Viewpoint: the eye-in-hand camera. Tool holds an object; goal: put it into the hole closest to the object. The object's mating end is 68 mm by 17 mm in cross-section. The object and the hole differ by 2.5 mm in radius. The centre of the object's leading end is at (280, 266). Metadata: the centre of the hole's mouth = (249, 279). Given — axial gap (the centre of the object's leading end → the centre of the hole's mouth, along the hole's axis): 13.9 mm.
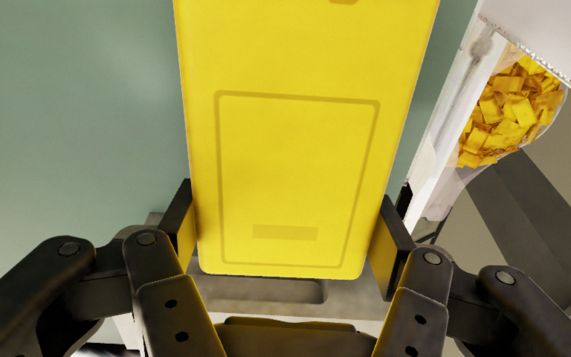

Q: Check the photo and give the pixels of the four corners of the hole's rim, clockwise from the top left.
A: (175, 255), (326, 263), (329, 305), (162, 296)

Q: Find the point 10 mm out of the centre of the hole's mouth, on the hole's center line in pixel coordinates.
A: (249, 265)

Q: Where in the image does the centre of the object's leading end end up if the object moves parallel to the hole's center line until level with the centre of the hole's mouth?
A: (278, 284)

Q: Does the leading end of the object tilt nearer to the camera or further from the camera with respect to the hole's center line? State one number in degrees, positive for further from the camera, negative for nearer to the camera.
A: -5

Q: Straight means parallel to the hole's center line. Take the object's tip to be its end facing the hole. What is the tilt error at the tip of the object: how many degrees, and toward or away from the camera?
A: 5° toward the camera

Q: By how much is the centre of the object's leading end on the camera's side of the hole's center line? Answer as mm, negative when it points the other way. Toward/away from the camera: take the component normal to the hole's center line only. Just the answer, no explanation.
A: 2

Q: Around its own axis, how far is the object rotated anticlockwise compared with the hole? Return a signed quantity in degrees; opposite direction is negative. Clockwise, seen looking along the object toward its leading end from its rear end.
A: 1

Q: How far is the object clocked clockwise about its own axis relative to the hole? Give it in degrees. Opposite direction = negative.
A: -1
